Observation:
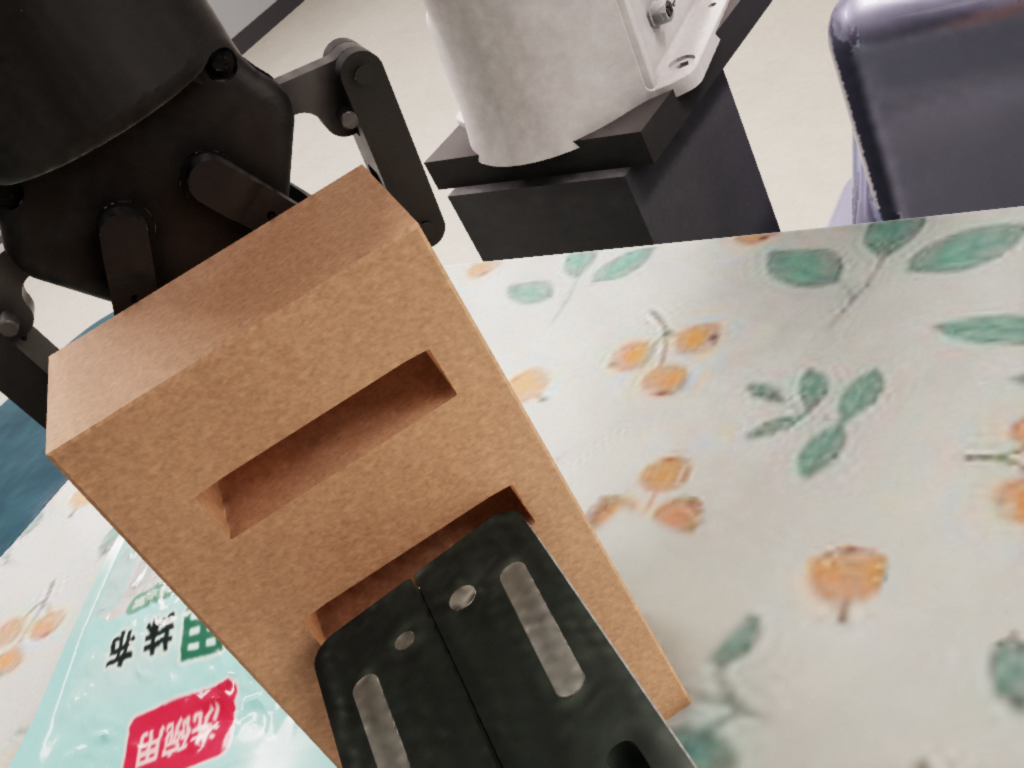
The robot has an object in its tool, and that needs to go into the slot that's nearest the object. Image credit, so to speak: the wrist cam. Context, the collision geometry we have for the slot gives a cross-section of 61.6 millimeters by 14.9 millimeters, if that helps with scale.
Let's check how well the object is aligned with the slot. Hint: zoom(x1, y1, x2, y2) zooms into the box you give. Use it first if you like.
zoom(180, 268, 680, 768)
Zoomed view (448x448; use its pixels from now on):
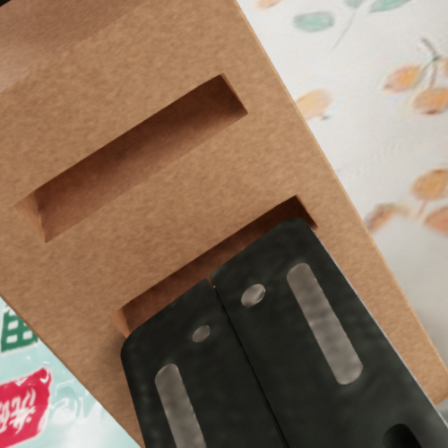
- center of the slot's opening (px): (215, 270)
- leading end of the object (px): (220, 291)
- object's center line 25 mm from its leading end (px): (246, 346)
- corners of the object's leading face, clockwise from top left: (124, 336), (289, 215), (313, 246), (153, 365)
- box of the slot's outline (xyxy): [107, 192, 318, 348]
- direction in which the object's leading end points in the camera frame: [-0.33, -0.39, 0.86]
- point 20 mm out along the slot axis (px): (236, 313)
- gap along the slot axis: 6 mm
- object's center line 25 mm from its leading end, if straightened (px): (248, 348)
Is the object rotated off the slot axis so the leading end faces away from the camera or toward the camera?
away
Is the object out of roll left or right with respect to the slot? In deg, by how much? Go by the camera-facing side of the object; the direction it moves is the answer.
4° left
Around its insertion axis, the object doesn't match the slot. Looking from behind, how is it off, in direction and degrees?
Counter-clockwise by 4°
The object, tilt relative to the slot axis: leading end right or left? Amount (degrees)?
0°
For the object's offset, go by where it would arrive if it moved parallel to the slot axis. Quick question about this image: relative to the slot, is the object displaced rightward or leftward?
It's displaced leftward.
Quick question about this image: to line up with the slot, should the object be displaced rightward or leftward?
It should be displaced rightward.
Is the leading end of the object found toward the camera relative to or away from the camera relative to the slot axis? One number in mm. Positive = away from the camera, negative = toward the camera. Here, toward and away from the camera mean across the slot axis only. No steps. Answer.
+2
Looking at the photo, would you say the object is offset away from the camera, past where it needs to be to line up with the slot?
Yes
